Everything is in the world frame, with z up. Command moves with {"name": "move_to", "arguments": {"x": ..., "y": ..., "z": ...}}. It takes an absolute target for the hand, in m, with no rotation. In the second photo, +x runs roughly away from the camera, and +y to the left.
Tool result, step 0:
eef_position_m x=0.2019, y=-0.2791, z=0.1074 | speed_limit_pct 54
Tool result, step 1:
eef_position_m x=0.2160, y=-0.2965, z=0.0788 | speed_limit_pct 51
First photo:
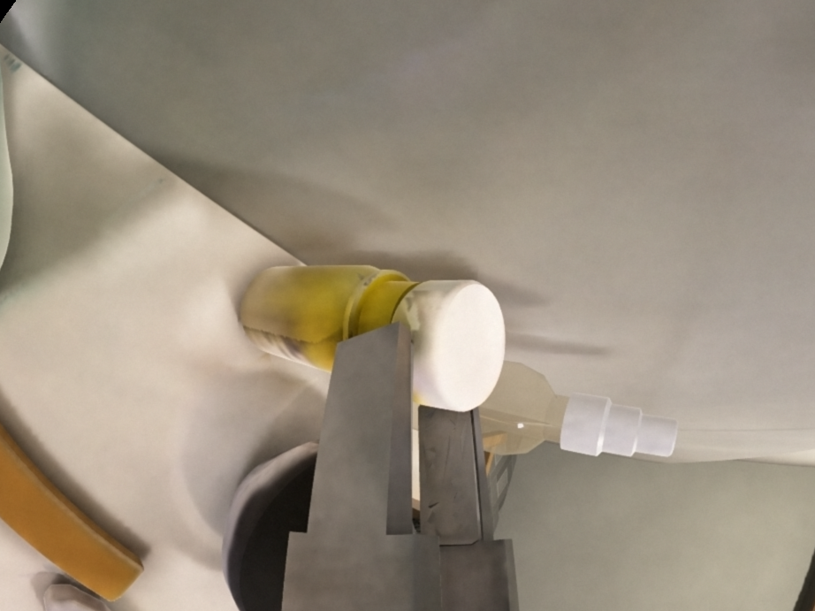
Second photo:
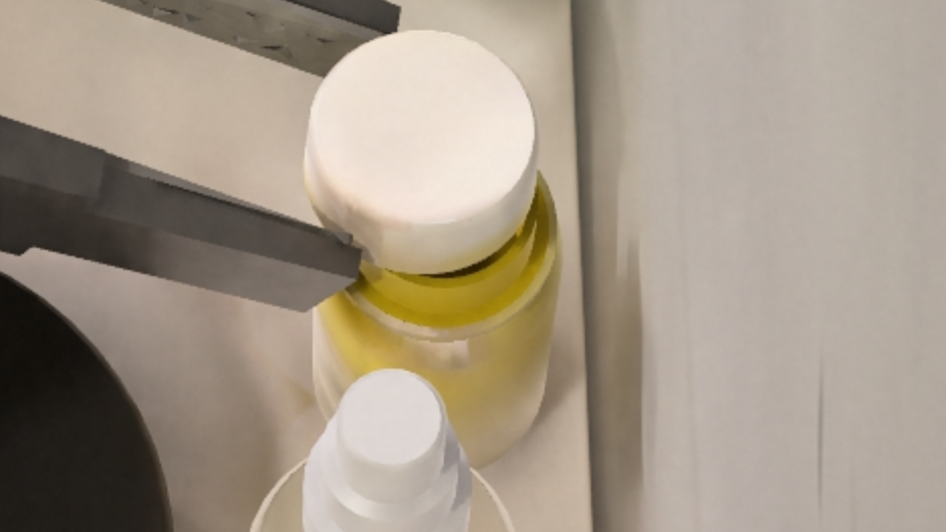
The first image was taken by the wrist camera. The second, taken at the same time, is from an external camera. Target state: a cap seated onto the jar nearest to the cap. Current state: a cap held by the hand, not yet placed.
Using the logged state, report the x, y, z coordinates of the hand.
x=0.2160, y=-0.2965, z=0.0788

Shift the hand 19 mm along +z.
{"name": "move_to", "arguments": {"x": 0.2160, "y": -0.2965, "z": 0.0978}}

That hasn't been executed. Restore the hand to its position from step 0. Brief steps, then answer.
Now at x=0.2160, y=-0.2965, z=0.0788
Move by x=-0.0141, y=0.0174, z=0.0286
x: 0.2160 - 0.0141 = 0.2019
y: -0.2965 + 0.0174 = -0.2791
z: 0.0788 + 0.0286 = 0.1074
Final answer: {"name": "move_to", "arguments": {"x": 0.2019, "y": -0.2791, "z": 0.1074}}

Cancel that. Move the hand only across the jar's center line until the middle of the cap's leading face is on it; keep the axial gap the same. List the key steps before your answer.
Now at x=0.2160, y=-0.2965, z=0.0788
Move by x=-0.0017, y=-0.0032, z=0.0000
x: 0.2160 - 0.0017 = 0.2143
y: -0.2965 - 0.0032 = -0.2997
z: 0.0788 + 0.0000 = 0.0788
Final answer: {"name": "move_to", "arguments": {"x": 0.2143, "y": -0.2997, "z": 0.0788}}
